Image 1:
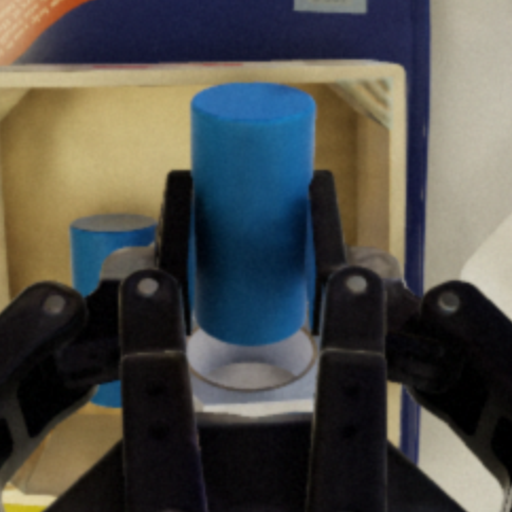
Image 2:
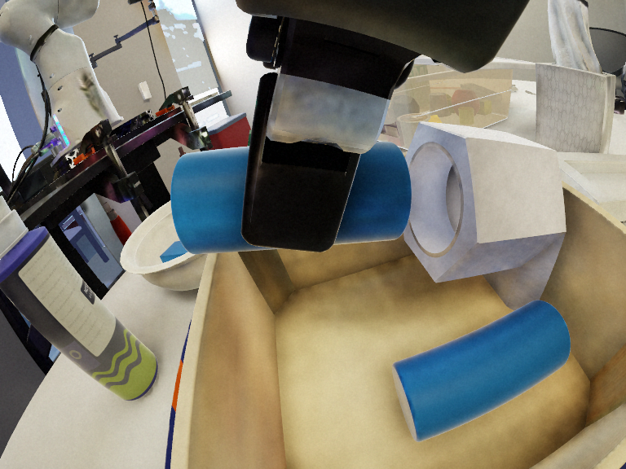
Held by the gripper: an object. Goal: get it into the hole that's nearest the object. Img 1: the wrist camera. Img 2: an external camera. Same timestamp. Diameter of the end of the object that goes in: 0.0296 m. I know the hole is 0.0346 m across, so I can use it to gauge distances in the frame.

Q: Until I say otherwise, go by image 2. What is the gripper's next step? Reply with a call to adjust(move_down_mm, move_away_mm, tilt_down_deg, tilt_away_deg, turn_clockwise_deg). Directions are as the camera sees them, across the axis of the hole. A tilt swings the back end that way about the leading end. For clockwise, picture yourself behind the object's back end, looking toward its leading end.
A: adjust(3.2, 1.5, 0, -1, 0)
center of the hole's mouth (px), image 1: (249, 349)
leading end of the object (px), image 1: (250, 315)
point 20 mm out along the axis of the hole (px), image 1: (249, 289)
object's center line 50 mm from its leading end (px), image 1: (252, 139)
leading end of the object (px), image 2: (392, 190)
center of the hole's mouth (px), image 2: (429, 199)
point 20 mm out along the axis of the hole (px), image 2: (372, 202)
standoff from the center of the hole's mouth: 13.9 mm
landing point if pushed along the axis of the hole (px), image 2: (431, 189)
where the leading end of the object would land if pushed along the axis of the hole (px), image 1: (250, 357)
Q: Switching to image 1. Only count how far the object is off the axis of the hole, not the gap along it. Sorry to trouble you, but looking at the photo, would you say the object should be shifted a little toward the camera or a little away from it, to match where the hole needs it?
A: away
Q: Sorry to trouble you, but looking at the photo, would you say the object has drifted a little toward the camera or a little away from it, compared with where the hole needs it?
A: toward
